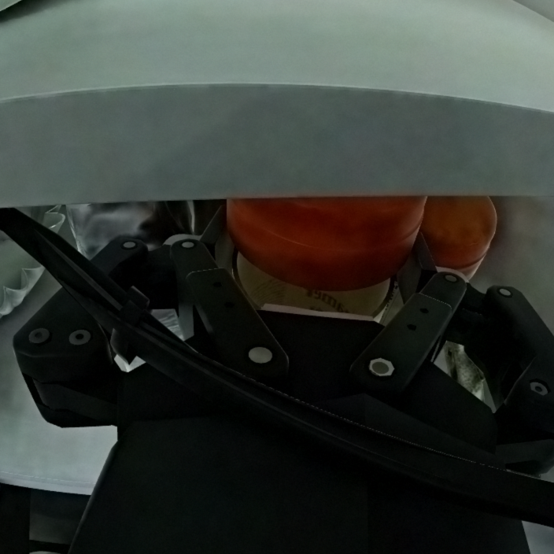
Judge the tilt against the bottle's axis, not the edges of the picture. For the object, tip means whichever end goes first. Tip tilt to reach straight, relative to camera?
7° away from the camera.
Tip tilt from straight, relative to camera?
7° toward the camera.
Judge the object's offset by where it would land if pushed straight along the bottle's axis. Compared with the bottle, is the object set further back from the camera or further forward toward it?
Further back
